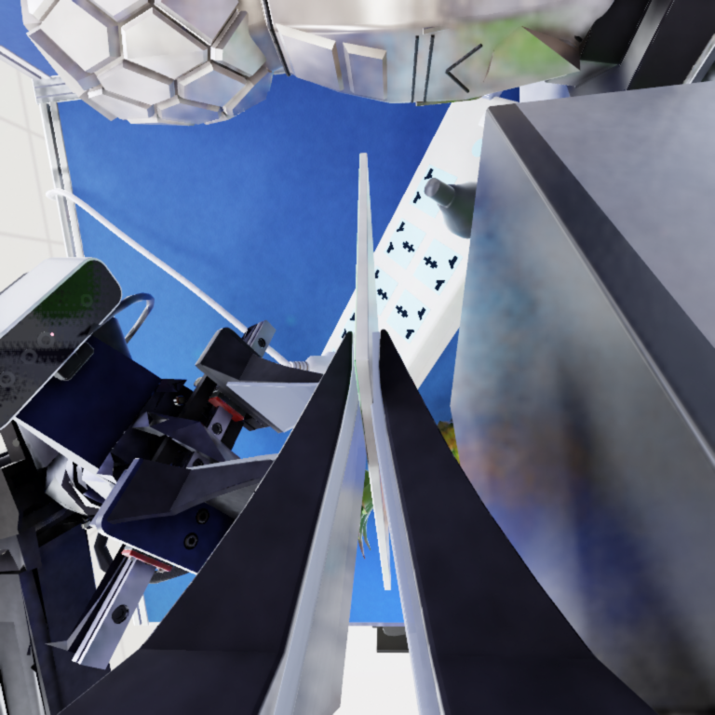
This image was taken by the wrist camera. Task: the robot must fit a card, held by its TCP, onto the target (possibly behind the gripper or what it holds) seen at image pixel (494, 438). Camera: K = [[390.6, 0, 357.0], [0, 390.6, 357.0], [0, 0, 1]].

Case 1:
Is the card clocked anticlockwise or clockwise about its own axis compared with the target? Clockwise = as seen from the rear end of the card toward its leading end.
Anticlockwise

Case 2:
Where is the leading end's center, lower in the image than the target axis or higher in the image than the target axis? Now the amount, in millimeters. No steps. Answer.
Higher, 19.6 mm

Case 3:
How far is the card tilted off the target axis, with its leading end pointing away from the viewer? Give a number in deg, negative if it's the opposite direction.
+1

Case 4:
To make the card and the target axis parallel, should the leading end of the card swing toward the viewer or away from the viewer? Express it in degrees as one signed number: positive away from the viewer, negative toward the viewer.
-1

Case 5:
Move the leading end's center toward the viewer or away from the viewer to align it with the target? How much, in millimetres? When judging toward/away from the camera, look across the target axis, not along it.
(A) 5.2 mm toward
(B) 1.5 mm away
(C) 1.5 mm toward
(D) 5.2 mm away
A

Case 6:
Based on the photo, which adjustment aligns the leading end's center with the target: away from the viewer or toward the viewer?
Toward

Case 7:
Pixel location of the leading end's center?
[379, 384]

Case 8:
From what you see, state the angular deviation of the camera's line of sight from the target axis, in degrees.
77 degrees

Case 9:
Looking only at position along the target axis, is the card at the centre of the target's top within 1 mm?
No

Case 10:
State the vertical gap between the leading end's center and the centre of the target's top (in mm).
35.8 mm

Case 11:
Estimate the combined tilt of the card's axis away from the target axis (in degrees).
1 degree
